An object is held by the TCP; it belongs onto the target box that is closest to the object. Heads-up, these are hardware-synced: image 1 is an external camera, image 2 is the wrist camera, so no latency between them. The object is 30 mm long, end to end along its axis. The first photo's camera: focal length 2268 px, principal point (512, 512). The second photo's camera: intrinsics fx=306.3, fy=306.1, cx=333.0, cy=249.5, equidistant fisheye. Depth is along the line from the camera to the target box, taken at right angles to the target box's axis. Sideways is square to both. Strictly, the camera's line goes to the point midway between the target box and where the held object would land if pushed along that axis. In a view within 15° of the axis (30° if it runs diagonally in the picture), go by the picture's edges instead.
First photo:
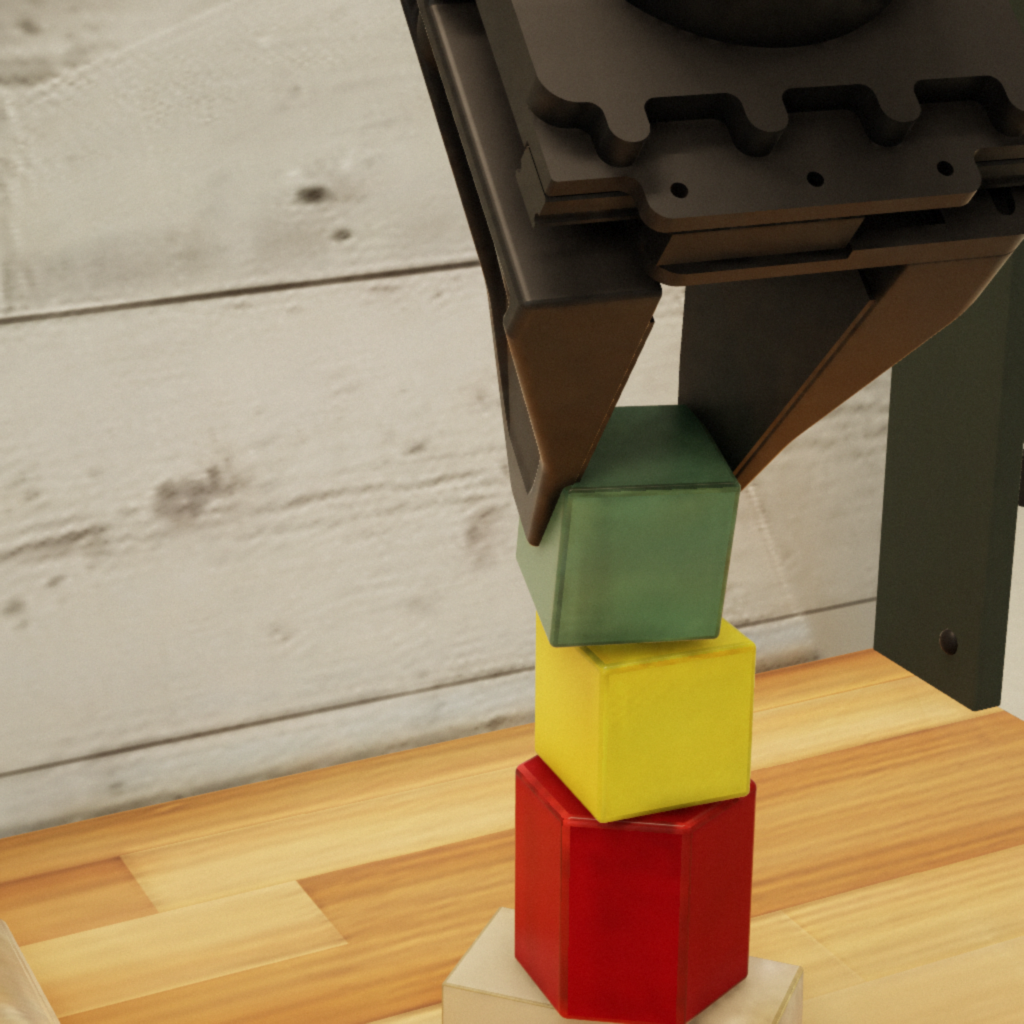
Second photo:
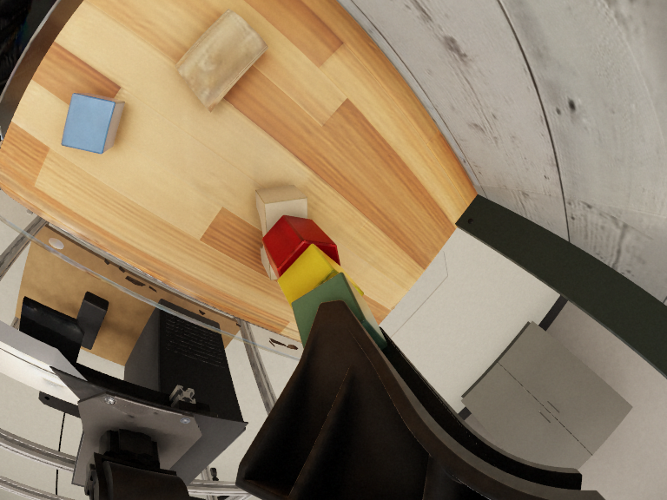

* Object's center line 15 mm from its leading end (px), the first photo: (623, 523)
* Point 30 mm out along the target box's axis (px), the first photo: (649, 456)
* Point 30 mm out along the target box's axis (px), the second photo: (358, 342)
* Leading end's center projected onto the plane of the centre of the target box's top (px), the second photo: (326, 297)
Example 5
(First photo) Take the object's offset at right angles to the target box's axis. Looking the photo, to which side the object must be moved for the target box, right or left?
Right
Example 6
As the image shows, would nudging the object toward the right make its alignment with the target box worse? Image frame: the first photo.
No
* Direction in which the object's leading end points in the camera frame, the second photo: [-0.29, -0.58, 0.76]
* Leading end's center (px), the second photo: (330, 302)
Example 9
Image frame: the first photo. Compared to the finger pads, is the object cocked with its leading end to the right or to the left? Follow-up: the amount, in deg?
0 degrees
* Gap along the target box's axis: 4.5 mm
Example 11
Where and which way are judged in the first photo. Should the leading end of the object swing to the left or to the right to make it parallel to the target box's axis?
Right
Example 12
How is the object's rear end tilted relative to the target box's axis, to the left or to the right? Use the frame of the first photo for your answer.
Right
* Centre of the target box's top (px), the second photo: (330, 303)
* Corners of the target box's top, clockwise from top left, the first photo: (535, 602), (684, 580), (759, 642), (602, 667)
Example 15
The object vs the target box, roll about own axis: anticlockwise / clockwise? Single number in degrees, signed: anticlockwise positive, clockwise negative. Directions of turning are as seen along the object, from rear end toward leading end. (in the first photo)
-9
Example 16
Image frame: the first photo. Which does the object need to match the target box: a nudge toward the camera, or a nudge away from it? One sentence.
It needs a nudge away from the camera.
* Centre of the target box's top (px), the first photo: (645, 622)
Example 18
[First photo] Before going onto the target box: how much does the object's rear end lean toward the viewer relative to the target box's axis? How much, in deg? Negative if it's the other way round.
9
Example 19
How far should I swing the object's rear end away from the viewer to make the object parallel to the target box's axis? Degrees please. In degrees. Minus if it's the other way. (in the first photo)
9
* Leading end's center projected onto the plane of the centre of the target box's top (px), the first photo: (614, 624)
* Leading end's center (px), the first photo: (614, 599)
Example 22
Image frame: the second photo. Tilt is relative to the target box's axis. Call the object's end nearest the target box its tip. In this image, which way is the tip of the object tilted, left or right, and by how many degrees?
Right, 10 degrees
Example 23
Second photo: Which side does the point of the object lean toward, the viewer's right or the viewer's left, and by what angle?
The viewer's right, 10°
